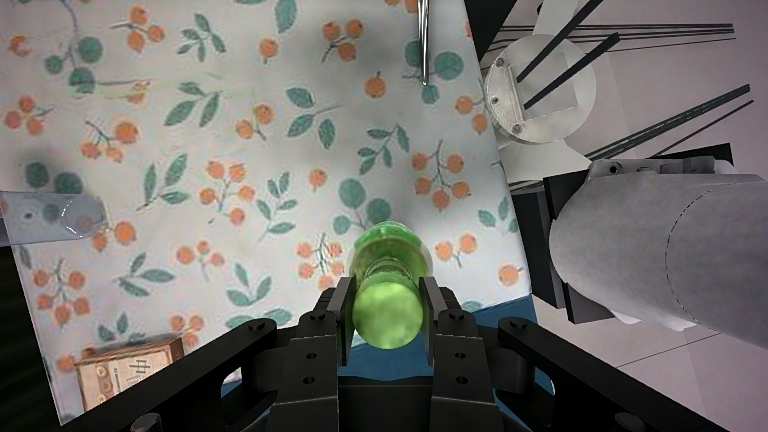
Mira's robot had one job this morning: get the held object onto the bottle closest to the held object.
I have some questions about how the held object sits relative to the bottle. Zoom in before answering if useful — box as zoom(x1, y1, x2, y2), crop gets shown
zoom(340, 250, 440, 350)
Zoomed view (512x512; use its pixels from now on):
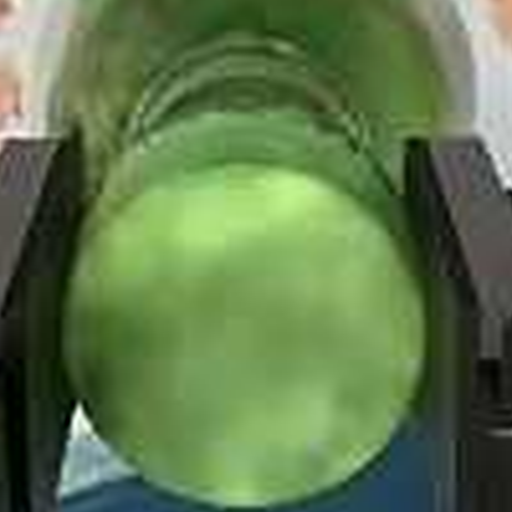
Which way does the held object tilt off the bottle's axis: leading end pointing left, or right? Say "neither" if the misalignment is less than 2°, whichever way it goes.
neither
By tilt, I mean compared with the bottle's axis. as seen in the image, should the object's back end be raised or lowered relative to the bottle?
it should be raised.
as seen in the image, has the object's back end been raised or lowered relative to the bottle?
it's been lowered.
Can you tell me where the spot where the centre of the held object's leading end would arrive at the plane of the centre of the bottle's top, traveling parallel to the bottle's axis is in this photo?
[247, 198]
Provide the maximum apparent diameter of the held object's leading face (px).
336
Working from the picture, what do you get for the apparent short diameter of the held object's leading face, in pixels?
320
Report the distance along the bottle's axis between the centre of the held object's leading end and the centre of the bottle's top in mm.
Unclear from nearly end-on: about 7 to 26 mm. A look from the side would help.
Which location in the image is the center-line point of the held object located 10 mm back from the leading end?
[244, 305]
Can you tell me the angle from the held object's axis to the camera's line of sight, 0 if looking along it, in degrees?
22
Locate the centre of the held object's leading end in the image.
[245, 259]
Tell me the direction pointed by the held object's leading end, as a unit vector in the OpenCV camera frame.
[0.02, -0.13, 0.99]
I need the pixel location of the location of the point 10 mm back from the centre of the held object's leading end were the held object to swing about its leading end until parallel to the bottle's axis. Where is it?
[244, 292]
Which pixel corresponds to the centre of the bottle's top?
[247, 196]
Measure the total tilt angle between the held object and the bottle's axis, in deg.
7
